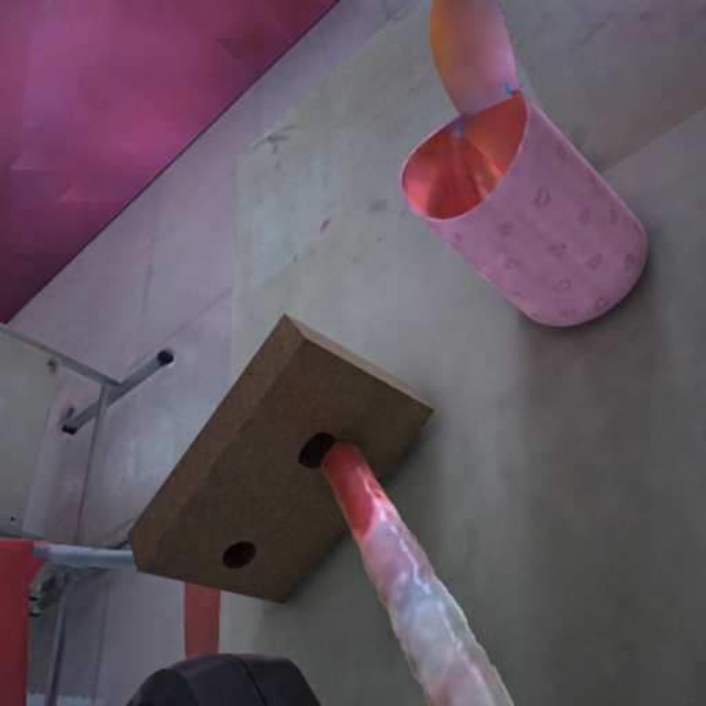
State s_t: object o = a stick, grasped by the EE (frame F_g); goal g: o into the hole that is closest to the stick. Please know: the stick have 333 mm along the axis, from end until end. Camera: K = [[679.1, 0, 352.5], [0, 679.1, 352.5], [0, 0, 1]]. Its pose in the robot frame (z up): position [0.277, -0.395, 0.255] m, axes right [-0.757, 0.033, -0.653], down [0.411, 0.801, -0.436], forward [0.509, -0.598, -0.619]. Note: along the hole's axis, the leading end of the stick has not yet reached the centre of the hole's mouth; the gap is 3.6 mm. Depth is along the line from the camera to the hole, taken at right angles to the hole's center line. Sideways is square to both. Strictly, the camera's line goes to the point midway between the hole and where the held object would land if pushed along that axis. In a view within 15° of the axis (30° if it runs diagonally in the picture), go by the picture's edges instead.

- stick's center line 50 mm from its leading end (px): (372, 517)
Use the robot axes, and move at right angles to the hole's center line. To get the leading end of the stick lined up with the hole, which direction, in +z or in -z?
+z
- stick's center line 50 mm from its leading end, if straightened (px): (390, 527)
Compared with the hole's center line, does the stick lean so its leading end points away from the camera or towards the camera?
away
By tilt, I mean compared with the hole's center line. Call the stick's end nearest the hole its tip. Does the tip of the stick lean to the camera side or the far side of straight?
It leans to the far side, by 12°.
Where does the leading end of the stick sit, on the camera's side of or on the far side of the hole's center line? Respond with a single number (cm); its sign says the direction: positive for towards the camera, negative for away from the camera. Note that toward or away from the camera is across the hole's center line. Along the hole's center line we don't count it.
-0.92
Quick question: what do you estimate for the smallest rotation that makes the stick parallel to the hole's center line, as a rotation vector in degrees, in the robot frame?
[-11, -7, 0]
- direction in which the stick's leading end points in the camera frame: [-0.27, -0.35, 0.90]
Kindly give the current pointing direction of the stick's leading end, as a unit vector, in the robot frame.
[0.52, -0.83, -0.22]
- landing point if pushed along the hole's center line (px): (337, 453)
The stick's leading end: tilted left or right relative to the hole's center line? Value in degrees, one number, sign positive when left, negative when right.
-4
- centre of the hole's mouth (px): (317, 450)
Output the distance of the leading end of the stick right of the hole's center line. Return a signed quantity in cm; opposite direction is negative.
0.68
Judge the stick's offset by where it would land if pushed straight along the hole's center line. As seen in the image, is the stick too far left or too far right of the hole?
Too far right
